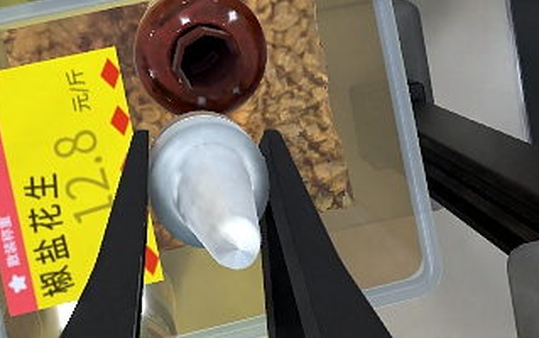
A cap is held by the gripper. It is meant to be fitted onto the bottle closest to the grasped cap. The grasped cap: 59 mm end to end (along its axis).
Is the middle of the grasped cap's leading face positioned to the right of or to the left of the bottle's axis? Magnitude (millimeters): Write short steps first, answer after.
Leading end at (201, 166), bottle at (210, 65)
Gap along the axis ≈ 33.9 mm
Pushed straight on, it lands at (191, 131)
Its miss has a component of 18.3 px left
Scale that way ≈ 3.15 px/mm
Offset = 18.3 / 3.15 = 5.8 mm
Answer: left, 5.8 mm
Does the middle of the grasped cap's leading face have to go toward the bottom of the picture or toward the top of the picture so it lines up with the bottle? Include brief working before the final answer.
Leading end at (201, 166), bottle at (210, 65)
Gap along the axis ≈ 33.9 mm
Pushed straight on, it lands at (191, 131)
Its miss has a component of 66.1 px toward the bottom of the picture
Scale that way ≈ 3.16 px/mm
Offset = 66.1 / 3.16 = 20.9 mm
Answer: up
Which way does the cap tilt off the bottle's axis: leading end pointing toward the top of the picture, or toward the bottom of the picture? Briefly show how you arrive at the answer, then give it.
Leading end at (201, 166)
50 mm back along its center line: (231, 230)
If it were straight, that would be at (227, 266)
The difference has a component of 35.3 px toward the top of the picture
At about 6.15 px/mm, that's 35.3 / 6.15 = 5.7 mm
Its rear end leans asin(5.7 / 50) = 7° that way, so its leading end points toward the bottom of the picture
Answer: down
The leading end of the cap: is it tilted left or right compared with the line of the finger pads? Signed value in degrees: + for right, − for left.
-1
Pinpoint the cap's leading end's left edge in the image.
(145, 167)
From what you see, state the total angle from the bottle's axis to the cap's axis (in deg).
7°
